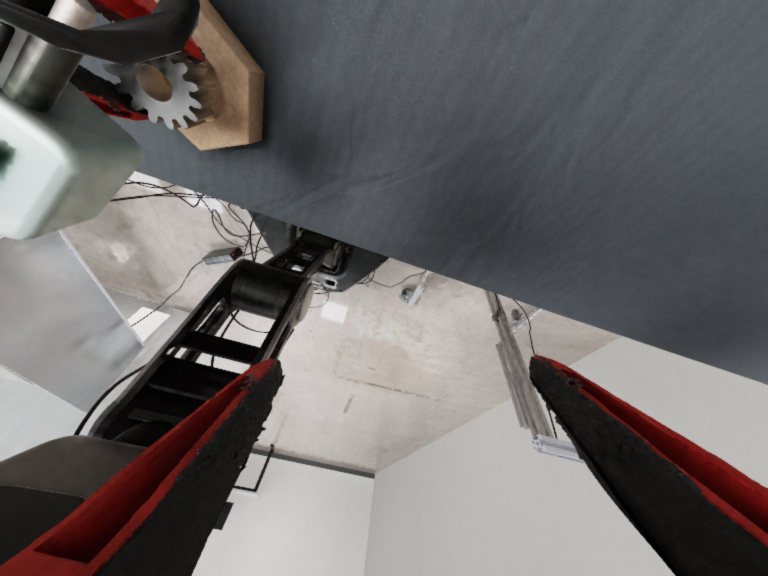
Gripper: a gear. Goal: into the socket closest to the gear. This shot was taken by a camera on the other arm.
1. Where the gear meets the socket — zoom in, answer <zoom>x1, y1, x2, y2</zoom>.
<zoom>100, 0, 290, 190</zoom>
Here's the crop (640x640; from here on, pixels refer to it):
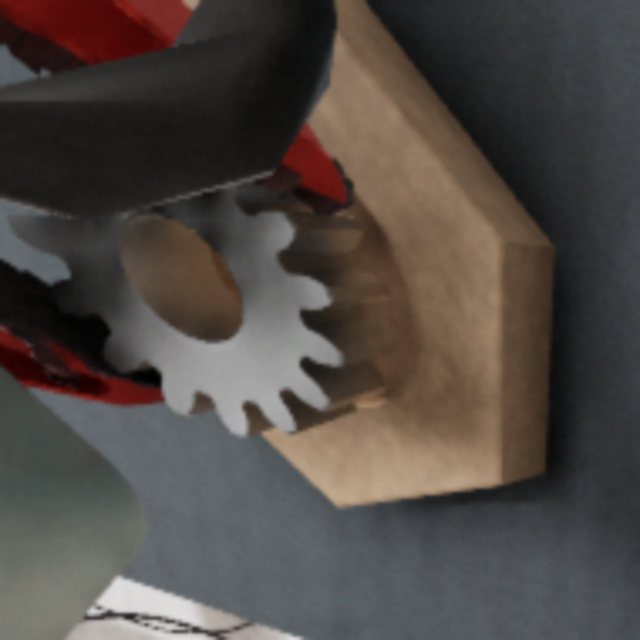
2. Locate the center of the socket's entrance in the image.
(308, 278)
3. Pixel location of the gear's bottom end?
(263, 275)
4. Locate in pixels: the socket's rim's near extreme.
(407, 283)
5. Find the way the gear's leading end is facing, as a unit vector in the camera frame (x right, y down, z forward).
[-0.14, -0.69, 0.71]
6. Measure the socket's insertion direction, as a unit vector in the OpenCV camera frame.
[0.11, -0.65, 0.75]
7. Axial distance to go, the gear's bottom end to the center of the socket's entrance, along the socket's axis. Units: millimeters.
20 mm
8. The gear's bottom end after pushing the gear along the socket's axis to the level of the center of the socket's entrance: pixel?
(343, 280)
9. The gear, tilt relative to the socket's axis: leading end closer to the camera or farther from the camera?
Farther
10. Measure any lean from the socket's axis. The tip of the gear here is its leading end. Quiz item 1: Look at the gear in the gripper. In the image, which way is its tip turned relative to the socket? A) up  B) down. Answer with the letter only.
A
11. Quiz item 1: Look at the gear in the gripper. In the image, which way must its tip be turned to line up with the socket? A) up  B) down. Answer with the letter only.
B
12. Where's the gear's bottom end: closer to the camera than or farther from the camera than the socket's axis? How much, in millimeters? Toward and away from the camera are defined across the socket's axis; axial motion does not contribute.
Closer, 8 mm
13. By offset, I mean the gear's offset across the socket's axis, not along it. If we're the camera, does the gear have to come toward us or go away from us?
away from us
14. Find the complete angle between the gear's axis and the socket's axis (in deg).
15°
